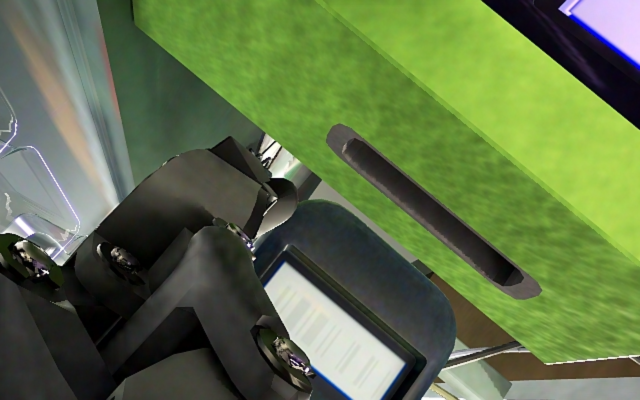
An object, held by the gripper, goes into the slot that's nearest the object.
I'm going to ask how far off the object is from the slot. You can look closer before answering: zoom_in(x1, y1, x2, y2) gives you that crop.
zoom_in(230, 70, 560, 400)
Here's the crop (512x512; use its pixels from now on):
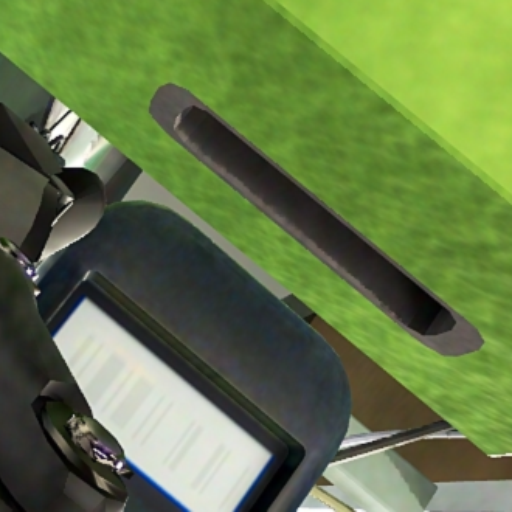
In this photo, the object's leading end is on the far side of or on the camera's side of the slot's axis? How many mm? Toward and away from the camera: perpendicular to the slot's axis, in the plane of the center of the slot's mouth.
1.8 mm to the camera's side
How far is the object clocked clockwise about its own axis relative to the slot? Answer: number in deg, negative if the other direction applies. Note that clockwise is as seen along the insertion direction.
7.5
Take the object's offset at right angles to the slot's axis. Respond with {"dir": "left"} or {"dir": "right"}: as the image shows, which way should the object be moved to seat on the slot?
{"dir": "right"}
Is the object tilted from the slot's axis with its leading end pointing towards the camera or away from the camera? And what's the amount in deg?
5.1 degrees towards
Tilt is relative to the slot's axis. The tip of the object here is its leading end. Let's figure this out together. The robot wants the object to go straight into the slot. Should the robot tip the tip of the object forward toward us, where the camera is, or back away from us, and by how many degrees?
Back away from us, 5.1 degrees.
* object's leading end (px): (250, 278)
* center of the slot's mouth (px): (310, 223)
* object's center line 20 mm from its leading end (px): (173, 379)
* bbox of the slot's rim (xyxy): [168, 97, 466, 339]
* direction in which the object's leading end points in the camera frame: [0.61, -0.75, 0.26]
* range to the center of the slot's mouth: 17.5 cm
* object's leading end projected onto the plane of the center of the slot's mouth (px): (301, 210)
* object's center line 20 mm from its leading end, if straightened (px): (174, 377)
